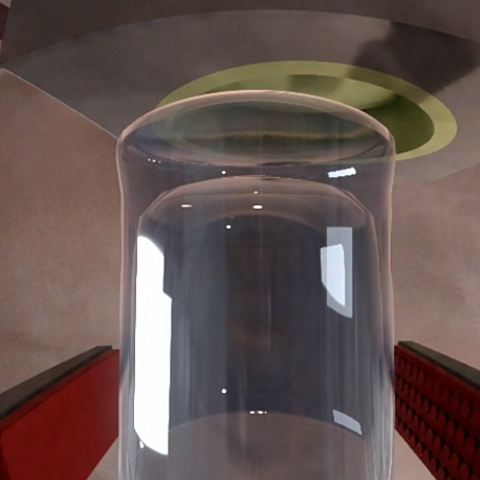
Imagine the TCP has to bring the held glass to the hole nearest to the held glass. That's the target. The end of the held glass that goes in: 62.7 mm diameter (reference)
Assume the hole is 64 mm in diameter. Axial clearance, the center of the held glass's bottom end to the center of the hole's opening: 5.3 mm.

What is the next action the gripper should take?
Shift the held glass 11.4 mm right and 7.2 mm farther from the camera. Then slide it straight in.
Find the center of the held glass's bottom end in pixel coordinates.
(256,139)
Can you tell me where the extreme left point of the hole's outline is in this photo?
(177,133)
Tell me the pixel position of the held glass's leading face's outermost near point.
(243,85)
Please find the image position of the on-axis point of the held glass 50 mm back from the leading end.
(256,345)
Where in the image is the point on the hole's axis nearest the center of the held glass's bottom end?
(304,148)
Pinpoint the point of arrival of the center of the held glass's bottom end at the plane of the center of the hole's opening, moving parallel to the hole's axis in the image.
(256,119)
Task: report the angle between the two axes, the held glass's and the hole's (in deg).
0°
